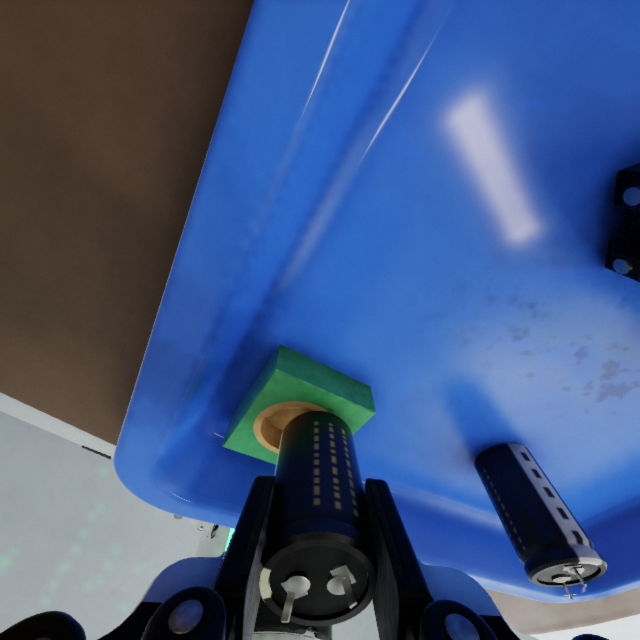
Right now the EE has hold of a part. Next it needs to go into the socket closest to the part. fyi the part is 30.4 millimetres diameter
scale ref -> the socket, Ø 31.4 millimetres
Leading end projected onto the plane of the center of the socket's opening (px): (317, 428)
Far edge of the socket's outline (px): (295, 452)
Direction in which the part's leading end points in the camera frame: [-0.02, -0.24, 0.97]
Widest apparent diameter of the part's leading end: 72 px
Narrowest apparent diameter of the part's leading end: 62 px
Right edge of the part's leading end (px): (353, 442)
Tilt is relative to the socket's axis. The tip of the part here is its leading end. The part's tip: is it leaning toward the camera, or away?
away
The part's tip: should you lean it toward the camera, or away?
toward
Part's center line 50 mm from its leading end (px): (318, 575)
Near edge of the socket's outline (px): (296, 406)
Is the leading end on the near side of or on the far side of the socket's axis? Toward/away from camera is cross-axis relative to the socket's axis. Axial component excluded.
Near side
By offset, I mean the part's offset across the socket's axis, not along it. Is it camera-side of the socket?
Yes.
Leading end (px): (317, 441)
